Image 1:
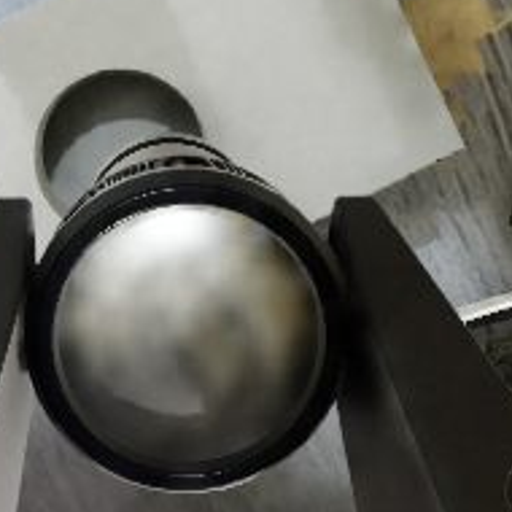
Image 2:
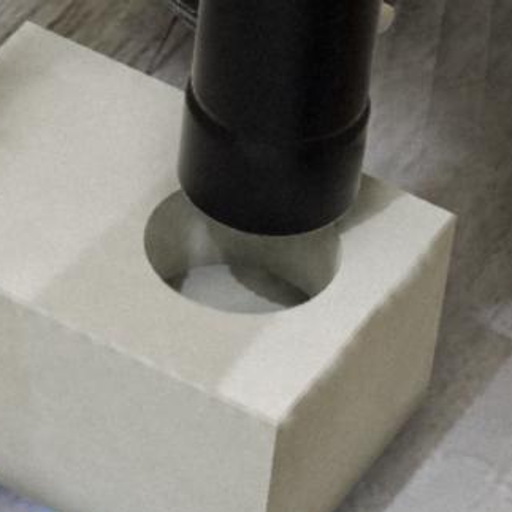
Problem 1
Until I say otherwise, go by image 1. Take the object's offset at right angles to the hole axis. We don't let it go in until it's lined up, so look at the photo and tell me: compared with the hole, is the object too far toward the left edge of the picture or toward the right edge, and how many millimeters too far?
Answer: Toward the right edge, 8.2 mm
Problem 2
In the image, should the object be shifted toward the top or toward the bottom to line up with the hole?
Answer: Toward the top
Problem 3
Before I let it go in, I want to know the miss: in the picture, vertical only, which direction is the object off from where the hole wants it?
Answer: Down
